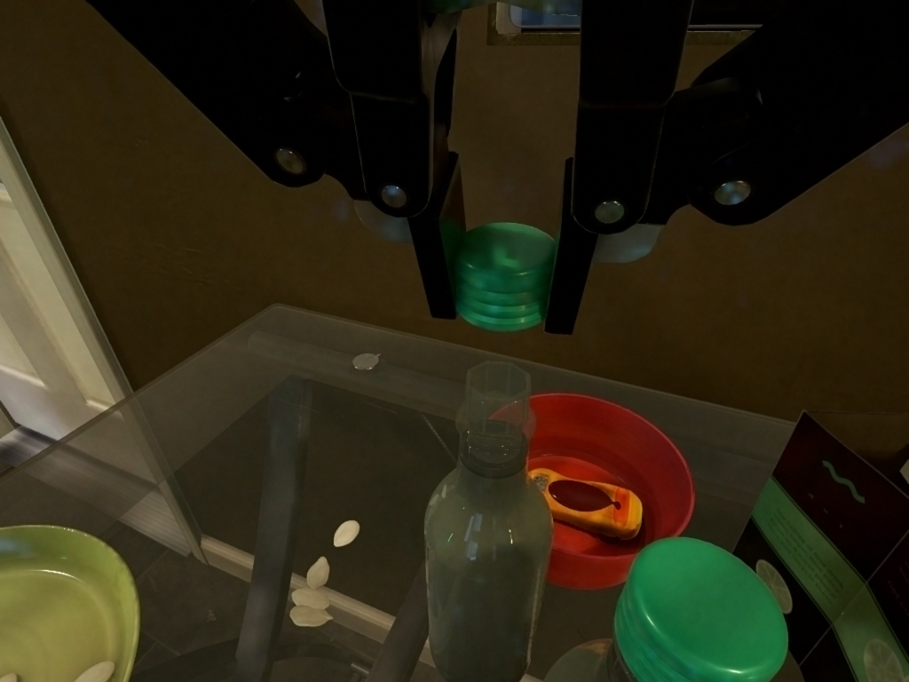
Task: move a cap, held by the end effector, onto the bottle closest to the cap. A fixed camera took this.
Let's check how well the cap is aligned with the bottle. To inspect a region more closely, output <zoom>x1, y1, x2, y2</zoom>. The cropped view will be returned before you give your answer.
<zoom>360, 210, 630, 480</zoom>
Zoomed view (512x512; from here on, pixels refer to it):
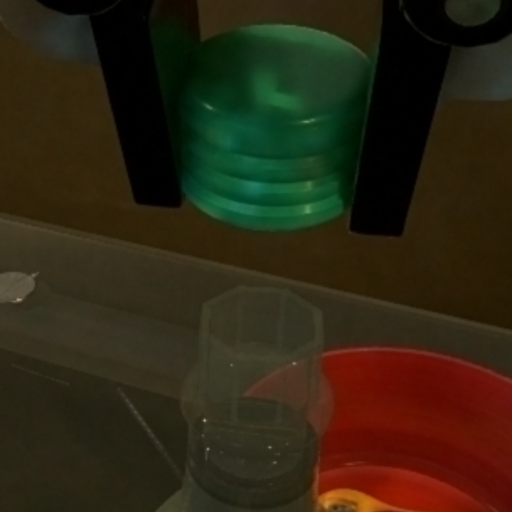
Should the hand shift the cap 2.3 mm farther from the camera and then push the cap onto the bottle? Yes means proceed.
No. Tilt the cap's upper end 8° farther from the camera, pivoting on its lower end. Then make that move, and slide it straight on.
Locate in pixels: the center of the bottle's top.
[261, 322]
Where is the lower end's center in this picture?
[270, 174]
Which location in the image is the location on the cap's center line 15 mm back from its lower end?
[275, 79]
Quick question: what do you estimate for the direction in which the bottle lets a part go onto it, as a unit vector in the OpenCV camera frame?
[0.00, 0.84, 0.54]
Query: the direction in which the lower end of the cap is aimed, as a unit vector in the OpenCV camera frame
[0.02, 0.75, 0.66]
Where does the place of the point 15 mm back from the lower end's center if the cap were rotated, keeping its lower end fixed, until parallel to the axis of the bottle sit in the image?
[277, 72]
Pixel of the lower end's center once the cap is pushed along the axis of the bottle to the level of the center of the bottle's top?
[259, 331]
